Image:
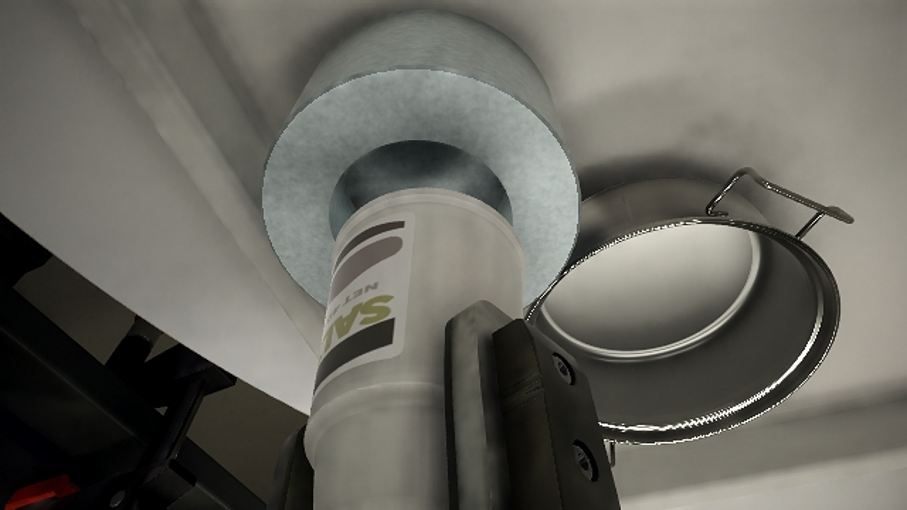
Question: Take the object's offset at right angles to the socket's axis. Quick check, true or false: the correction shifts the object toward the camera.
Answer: True
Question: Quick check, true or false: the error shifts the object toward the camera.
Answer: False
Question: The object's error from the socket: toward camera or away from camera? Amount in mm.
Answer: Away from camera, 2.7 mm.
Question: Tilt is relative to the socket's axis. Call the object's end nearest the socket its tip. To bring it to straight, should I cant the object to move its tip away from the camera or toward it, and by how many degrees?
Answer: Tip away from the camera, 2°
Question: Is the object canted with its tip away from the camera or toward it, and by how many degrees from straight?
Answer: Tip toward the camera, 2°
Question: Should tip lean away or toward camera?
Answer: away
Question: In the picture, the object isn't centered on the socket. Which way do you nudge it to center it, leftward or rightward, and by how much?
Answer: Leftward, 3.0 mm
